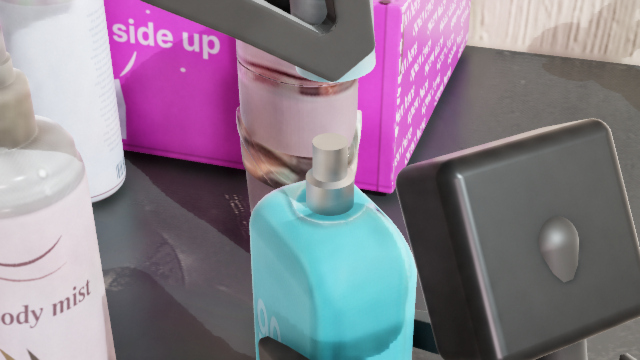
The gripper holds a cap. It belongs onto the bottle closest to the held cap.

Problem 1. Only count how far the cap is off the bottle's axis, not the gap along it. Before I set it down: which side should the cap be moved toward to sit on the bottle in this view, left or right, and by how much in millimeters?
Left, 1.4 millimeters

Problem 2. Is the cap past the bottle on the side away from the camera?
No

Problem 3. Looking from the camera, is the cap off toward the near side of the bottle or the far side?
Near side

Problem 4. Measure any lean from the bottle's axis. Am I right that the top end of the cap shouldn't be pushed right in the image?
No

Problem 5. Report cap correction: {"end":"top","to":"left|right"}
{"end":"top","to":"right"}
